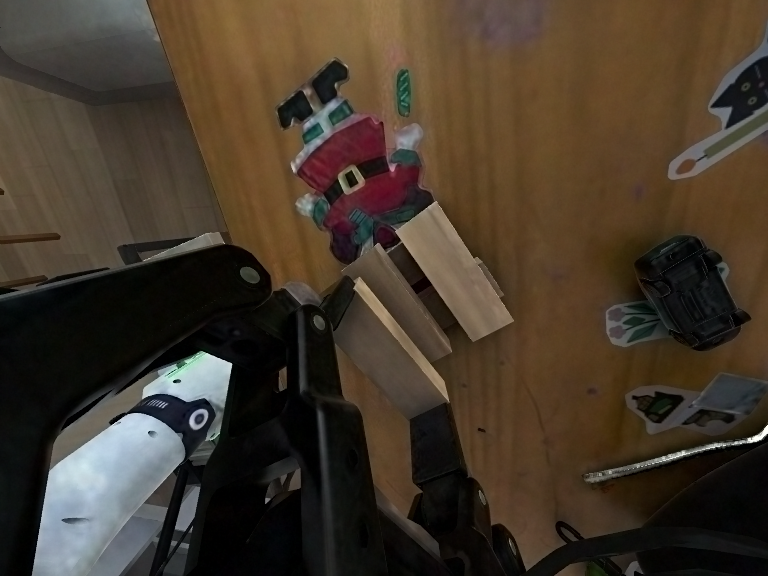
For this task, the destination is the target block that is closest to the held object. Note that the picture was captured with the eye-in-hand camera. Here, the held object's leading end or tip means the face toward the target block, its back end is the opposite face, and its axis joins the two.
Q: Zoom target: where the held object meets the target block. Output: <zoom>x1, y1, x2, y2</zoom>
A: <zoom>220, 170, 530, 480</zoom>
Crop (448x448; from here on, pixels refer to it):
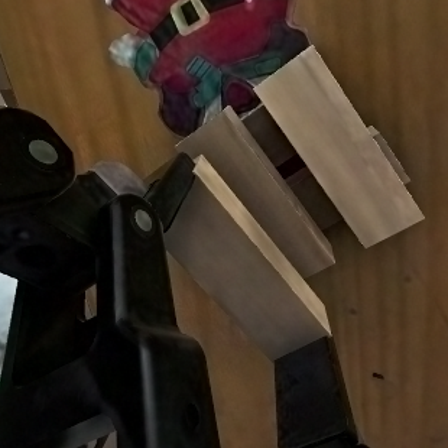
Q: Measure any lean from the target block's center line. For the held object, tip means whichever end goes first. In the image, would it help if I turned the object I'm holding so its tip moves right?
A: Yes
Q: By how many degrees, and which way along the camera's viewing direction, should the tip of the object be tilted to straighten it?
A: 3° away from the camera
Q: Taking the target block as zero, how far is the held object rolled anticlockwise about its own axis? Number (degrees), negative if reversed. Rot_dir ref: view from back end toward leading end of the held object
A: 0
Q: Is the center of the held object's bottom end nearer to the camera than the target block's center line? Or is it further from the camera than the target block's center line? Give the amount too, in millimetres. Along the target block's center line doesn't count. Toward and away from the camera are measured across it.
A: 12.0 mm further
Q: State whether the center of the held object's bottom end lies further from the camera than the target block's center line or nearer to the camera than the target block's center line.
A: Further
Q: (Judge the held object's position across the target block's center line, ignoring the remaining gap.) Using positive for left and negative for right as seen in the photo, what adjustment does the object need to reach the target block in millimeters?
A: -1.7 mm
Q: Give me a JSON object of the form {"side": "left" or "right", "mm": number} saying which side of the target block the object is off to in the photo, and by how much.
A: {"side": "left", "mm": 1.7}
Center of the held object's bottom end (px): [240, 252]
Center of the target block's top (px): [256, 206]
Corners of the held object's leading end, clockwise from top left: [146, 192], [201, 153], [324, 305], [271, 331]
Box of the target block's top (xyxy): [172, 108, 336, 290]
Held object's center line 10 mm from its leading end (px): [239, 270]
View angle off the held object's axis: 36°
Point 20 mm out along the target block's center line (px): [250, 230]
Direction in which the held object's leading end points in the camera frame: [0.06, -0.37, 0.93]
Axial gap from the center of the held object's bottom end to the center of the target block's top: 15.4 mm
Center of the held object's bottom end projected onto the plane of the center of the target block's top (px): [245, 231]
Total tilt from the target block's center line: 6°
